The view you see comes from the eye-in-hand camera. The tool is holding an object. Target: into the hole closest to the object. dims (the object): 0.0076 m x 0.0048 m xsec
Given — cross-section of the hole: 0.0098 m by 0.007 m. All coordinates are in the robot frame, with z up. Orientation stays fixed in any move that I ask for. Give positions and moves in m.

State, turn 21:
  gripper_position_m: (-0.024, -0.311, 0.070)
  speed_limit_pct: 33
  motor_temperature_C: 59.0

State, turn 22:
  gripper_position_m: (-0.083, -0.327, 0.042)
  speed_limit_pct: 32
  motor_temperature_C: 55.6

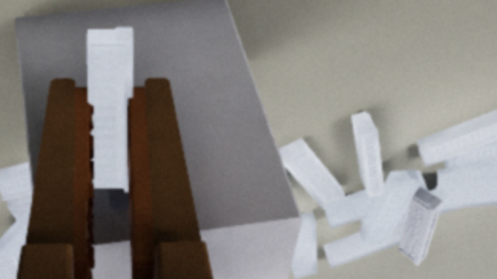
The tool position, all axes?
(-0.083, -0.327, 0.042)

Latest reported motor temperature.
55.6 C
